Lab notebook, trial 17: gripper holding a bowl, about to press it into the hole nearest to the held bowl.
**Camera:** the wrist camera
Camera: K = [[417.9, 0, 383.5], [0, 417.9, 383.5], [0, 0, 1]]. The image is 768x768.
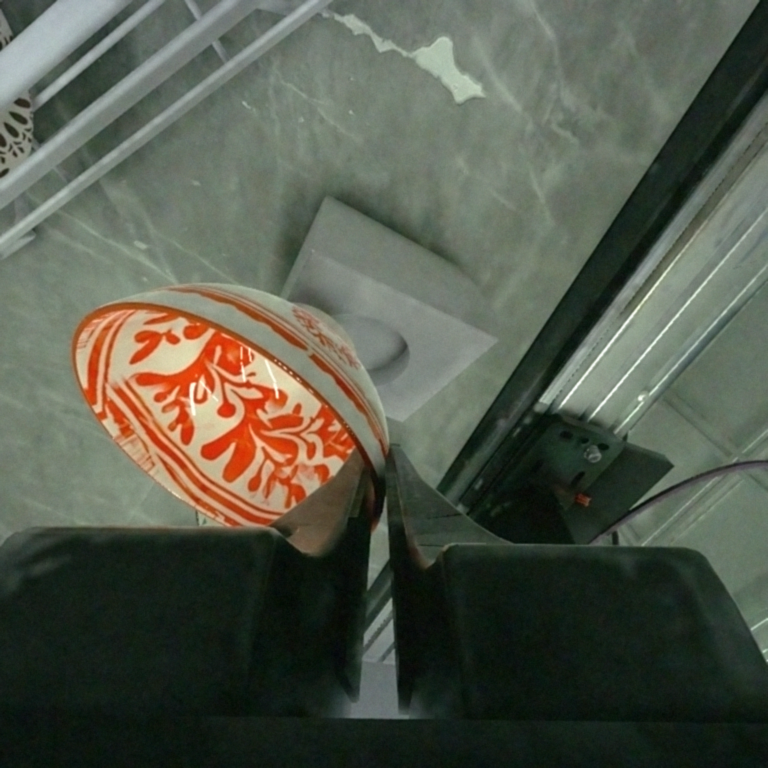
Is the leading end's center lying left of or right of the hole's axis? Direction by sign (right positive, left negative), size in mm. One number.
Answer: -21
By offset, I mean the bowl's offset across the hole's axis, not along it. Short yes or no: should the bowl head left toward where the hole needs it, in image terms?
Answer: No
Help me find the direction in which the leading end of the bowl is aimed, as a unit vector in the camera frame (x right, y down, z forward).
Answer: [0.34, -0.62, 0.71]
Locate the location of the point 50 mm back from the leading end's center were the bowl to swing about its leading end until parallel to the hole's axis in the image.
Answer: (288, 448)
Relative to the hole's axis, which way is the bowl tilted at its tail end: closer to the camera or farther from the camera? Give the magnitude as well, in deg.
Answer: Closer, 8°
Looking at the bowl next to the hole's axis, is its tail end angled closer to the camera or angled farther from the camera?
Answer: Closer
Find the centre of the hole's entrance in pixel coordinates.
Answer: (354, 355)
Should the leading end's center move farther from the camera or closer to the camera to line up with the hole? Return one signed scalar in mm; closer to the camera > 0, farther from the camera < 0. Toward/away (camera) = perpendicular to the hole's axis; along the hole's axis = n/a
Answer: -9
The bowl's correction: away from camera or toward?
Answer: Away from the camera.
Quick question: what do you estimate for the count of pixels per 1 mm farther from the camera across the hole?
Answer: 1.4
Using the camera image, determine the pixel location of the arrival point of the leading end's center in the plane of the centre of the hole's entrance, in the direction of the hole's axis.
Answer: (312, 335)
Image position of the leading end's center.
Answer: (309, 349)
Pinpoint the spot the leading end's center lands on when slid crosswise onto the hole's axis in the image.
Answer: (352, 368)
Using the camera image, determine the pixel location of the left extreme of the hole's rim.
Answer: (298, 345)
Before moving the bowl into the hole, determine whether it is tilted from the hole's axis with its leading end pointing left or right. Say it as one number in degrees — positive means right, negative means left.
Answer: 19
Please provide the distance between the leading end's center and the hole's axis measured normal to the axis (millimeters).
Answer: 22 mm
